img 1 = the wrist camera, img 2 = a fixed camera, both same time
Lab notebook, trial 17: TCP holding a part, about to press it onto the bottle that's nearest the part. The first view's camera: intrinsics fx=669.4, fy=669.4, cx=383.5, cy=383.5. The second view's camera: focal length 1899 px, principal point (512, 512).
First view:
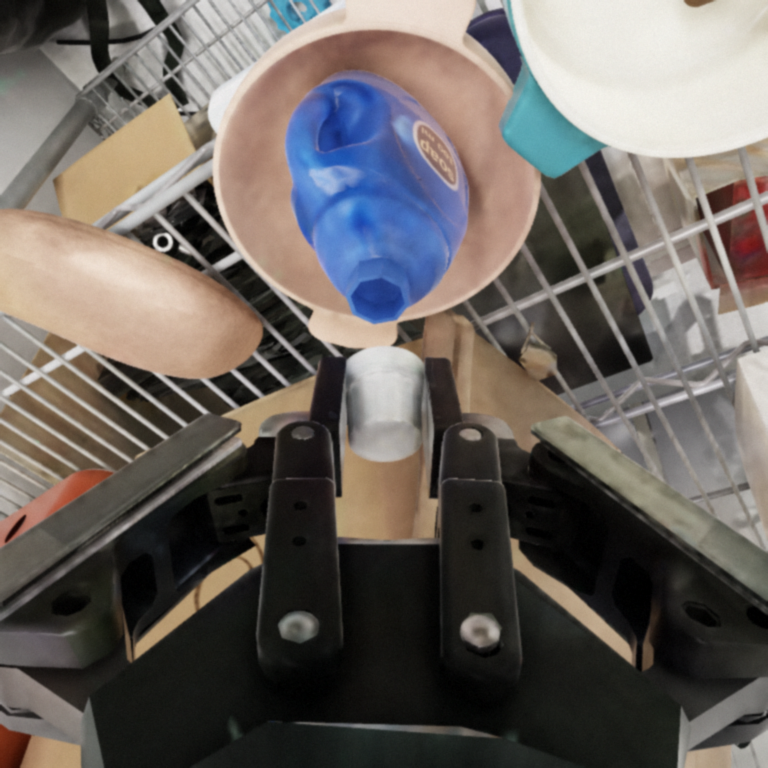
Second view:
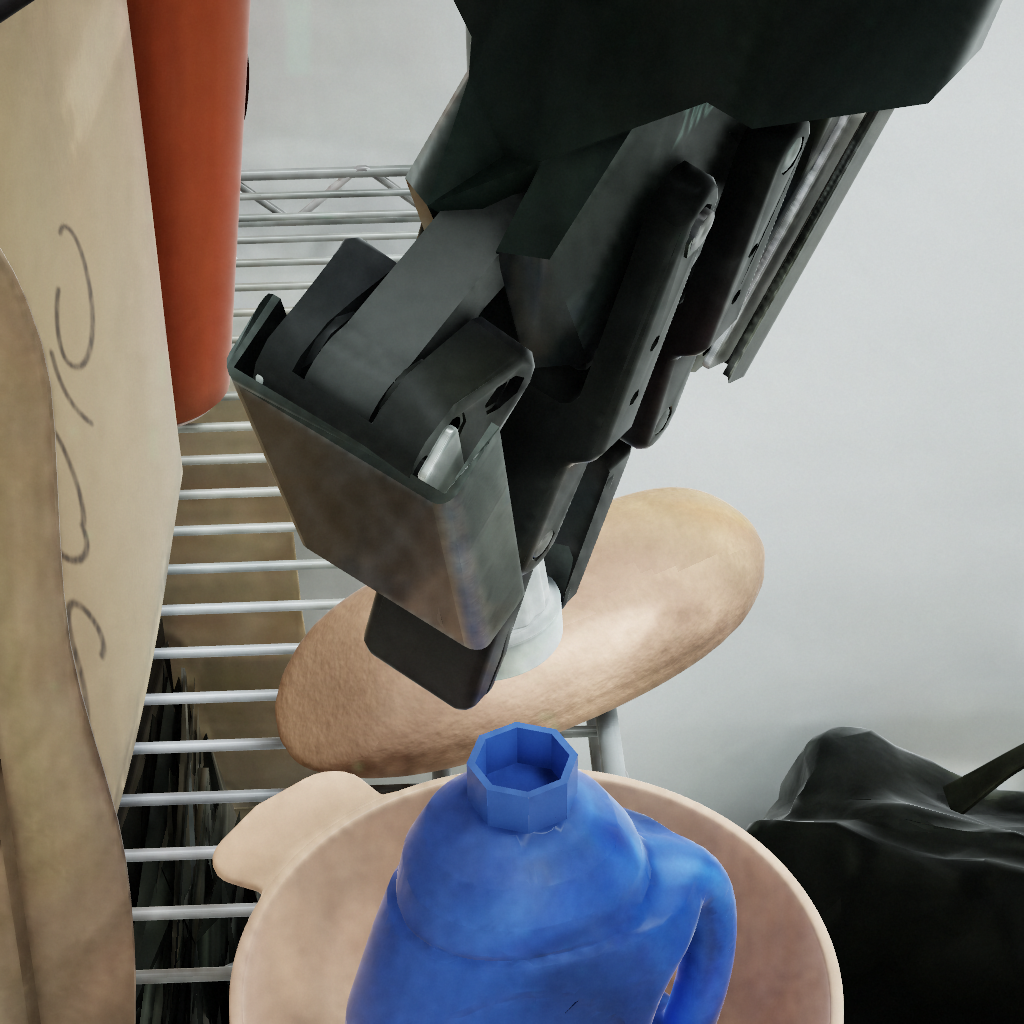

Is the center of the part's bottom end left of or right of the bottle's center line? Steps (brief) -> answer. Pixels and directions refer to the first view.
Leading end at (382, 374), bottle at (377, 299)
Gap along the axis ≈ 27.8 mm
Pushed straight on, it lands at (386, 311)
Its miss has a component of 9.0 px right
Scale that way ≈ 3.24 px/mm
Offset = 9.0 / 3.24 = 2.8 mm
Answer: Right
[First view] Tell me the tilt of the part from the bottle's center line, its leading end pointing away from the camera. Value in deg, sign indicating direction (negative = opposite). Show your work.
Leading end at (382, 374)
20 mm back along its center line: (385, 432)
If it were straight, that would be at (379, 428)
The difference has a component of 4.0 px farther from the camera
At about 2.45 px/mm, that's 4.0 / 2.45 = 1.6 mm
Its back end leans asin(1.6 / 20) = 5° that way, so its leading end points closer to the camera
Answer: -5
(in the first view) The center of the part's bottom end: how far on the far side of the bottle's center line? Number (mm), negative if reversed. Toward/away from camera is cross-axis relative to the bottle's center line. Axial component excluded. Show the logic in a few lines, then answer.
The first view: leading end at (382, 374), bottle at (377, 299)
The second view: leading end at (491, 635), bottle at (522, 758)
Let g be the gap along the axis, d the offset away from the first view's camera, and s the offset to the right in the first view
s ≈ 2.8 mm
In the first view it looks 20.7 mm out along the axis: 0.63 g + 0.78 d - 0.01 s = 20.7
In the second view it looks -5.1 mm across the axis (right is positive): -0.83 d - 0.55 s = -5.1
Solving: g = 27.6 mm, d = 4.3 mm
Answer: 4.3
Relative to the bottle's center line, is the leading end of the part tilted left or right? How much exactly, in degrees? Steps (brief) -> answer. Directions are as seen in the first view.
Leading end at (382, 374)
20 mm back along its center line: (385, 432)
If it were straight, that would be at (379, 428)
The difference has a component of 5.9 px right
At about 3.81 px/mm, that's 5.9 / 3.81 = 1.5 mm
Its back end leans asin(1.5 / 20) = 4° that way, so its leading end points left
Answer: Left, 4°
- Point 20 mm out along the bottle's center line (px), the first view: (374, 344)
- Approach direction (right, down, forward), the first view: [0.04, -0.72, 0.69]
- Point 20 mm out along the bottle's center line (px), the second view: (522, 670)
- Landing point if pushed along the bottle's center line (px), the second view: (494, 759)
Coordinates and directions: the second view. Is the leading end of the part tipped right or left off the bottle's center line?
Right
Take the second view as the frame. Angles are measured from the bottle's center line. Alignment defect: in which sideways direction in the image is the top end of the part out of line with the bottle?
Left
